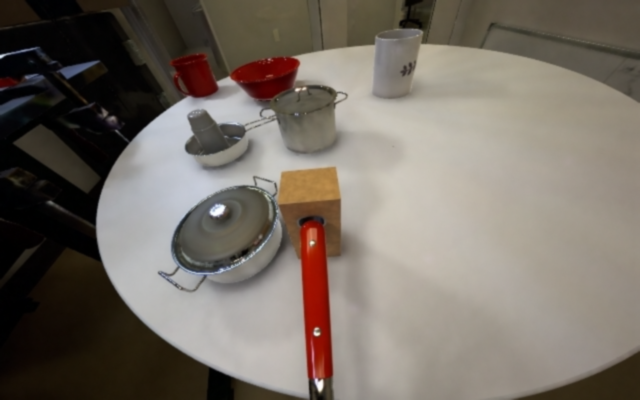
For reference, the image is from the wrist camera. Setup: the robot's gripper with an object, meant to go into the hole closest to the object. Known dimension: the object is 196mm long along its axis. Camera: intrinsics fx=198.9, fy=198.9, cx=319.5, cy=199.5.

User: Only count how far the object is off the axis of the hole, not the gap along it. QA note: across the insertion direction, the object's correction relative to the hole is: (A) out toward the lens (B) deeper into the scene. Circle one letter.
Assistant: B
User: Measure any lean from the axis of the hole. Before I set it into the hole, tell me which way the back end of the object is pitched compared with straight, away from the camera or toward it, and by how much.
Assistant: Away from the camera by 14°
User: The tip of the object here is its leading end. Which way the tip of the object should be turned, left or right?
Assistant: It should be turned to the right.
